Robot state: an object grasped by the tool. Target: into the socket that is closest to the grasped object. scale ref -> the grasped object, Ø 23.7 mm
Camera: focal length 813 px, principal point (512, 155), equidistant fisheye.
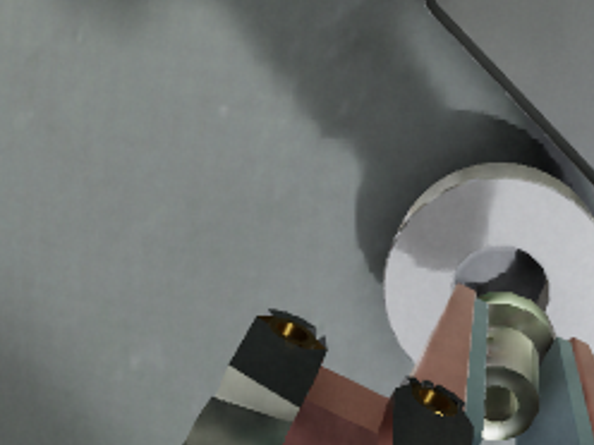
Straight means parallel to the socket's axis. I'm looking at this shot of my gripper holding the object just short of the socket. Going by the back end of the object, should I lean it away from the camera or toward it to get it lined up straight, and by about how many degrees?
Toward the camera, 3°

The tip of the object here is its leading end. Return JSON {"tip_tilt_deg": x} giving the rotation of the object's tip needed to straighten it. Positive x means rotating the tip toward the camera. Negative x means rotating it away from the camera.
{"tip_tilt_deg": -3}

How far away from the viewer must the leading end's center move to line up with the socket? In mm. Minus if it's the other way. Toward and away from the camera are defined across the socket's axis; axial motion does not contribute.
-2

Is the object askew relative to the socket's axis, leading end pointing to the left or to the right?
right
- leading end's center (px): (500, 343)
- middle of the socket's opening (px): (500, 293)
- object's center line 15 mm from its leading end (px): (497, 375)
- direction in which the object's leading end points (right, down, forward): [0.03, -0.19, 0.98]
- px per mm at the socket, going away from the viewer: 3.8
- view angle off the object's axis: 25 degrees
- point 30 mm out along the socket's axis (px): (501, 335)
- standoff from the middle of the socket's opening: 31 mm
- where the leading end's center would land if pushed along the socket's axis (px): (499, 298)
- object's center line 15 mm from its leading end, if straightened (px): (501, 371)
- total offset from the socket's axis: 2 mm
